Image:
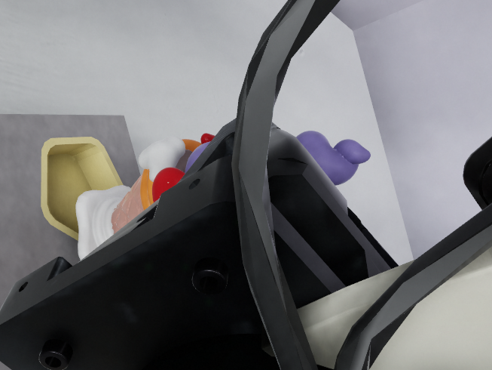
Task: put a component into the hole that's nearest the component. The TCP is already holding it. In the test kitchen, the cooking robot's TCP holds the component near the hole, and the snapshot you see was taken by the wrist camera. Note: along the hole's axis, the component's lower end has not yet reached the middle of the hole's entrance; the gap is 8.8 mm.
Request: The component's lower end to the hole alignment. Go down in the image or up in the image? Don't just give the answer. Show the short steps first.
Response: Leading end at (115, 235), hole at (85, 189)
Gap along the axis ≈ 8.8 mm
Pushed straight in, it lands at (99, 240)
Its miss has a component of 52.8 px down in the image
Scale that way ≈ 2.47 px/mm
Offset = 52.8 / 2.47 = 21.4 mm
So: Up
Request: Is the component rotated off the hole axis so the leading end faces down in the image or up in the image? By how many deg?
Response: Down, 5°
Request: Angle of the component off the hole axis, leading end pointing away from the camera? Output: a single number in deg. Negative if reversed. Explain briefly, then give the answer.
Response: If it were straight, the component would be seen about 49° from end-on
It's seen about 44° from end-on
Its tail end leans 49 - 44 = 5° towards the camera, so its leading end points away from the camera
So: 5
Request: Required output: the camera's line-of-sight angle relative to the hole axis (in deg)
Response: 47°
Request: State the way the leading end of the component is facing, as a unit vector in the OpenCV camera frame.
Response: [-0.74, 0.38, 0.56]
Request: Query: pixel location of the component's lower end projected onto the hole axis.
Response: (100, 183)
